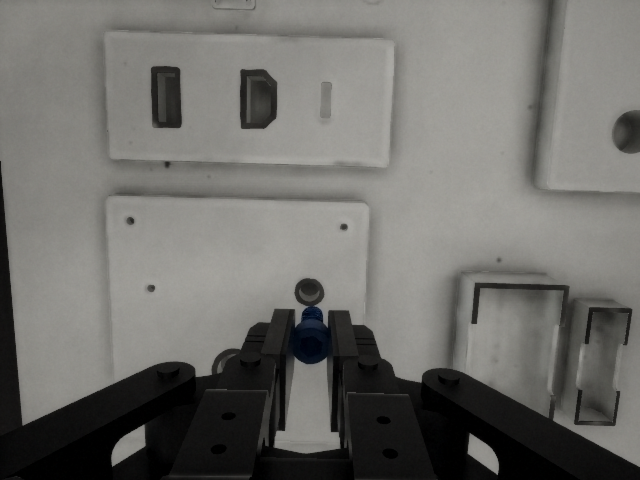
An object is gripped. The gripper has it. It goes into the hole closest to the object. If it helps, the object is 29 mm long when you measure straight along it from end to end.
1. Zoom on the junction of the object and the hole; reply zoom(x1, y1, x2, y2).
zoom(240, 270, 350, 380)
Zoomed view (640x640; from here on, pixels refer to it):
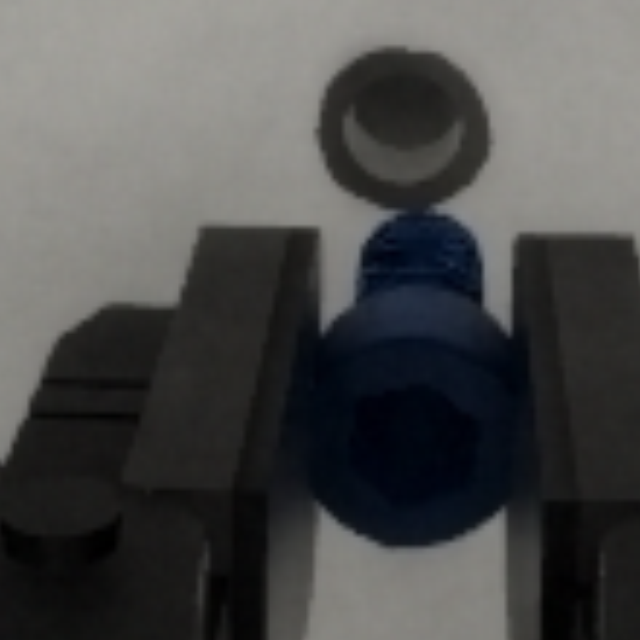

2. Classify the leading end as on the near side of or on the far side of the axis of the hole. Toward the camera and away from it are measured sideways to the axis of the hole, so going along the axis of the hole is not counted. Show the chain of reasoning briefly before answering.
Leading end at (420,266), hole at (403,130)
Gap along the axis ≈ 24.8 mm
Pushed straight in, it lands at (426,157)
Its miss has a component of 25.4 px to the far side
Scale that way ≈ 12.96 px/mm
Offset = 25.4 / 12.96 = 2.0 mm
Answer: far side

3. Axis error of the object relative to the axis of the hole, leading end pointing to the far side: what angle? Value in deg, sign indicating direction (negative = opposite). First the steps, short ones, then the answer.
If it were straight, the object would be seen about 19° from end-on
It's seen about 20° from end-on
Its rear end leans 20 - 19 = 1° to the far side, so its leading end points to the near side
Answer: -1

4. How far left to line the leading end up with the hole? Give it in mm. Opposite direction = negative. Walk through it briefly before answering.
Leading end at (420,266), hole at (403,130)
Gap along the axis ≈ 24.8 mm
Pushed straight in, it lands at (426,157)
Its miss has a component of 25.3 px right
Scale that way ≈ 13.41 px/mm
Offset = 25.3 / 13.41 = 1.9 mm
Answer: 1.9
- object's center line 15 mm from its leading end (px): (416,353)
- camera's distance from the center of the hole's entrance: 20.3 cm
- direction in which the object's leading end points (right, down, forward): [0.00, -0.19, 0.98]
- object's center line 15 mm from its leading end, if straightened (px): (416,347)
